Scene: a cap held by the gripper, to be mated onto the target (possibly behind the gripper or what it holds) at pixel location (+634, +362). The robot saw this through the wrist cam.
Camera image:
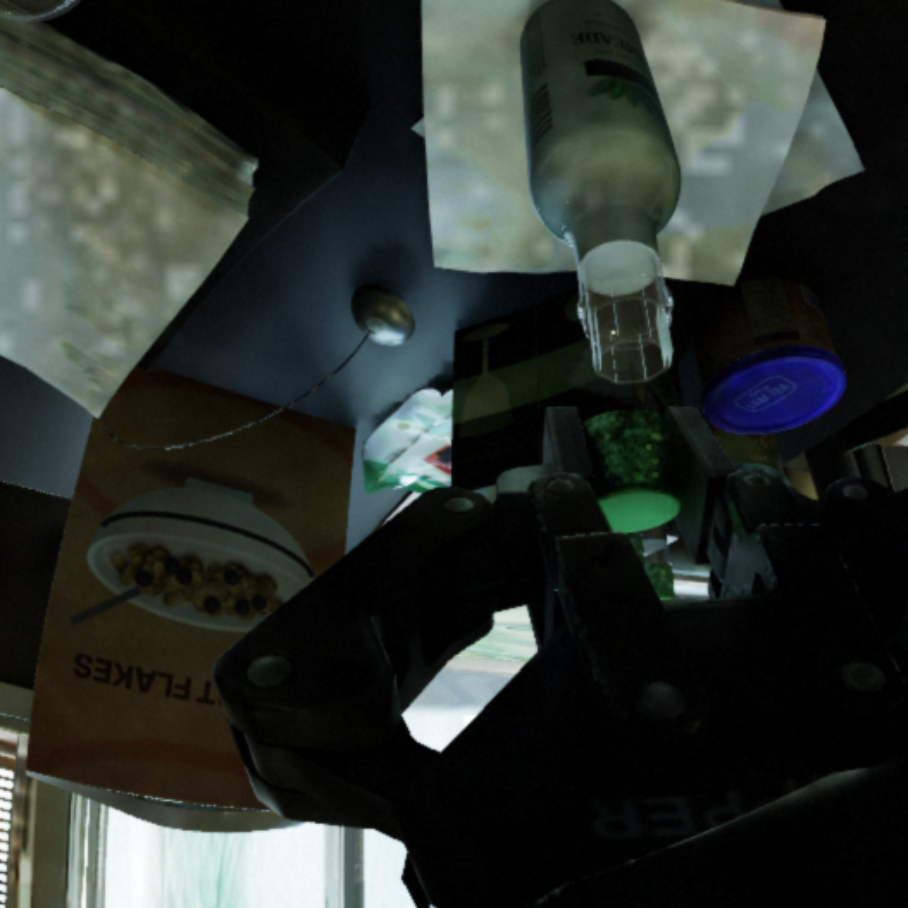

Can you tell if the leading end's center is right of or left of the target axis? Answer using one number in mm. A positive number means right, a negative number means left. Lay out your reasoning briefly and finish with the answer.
Leading end at (621,437), target at (634,362)
Gap along the axis ≈ 20.8 mm
Pushed straight on, it lands at (613,365)
Its miss has a component of 21.3 px left
Scale that way ≈ 3.96 px/mm
Offset = 21.3 / 3.96 = 5.4 mm
Final answer: -5.4
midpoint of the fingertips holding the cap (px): (618,443)
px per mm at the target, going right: 4.0
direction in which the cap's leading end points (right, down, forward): [-0.04, -0.81, 0.58]
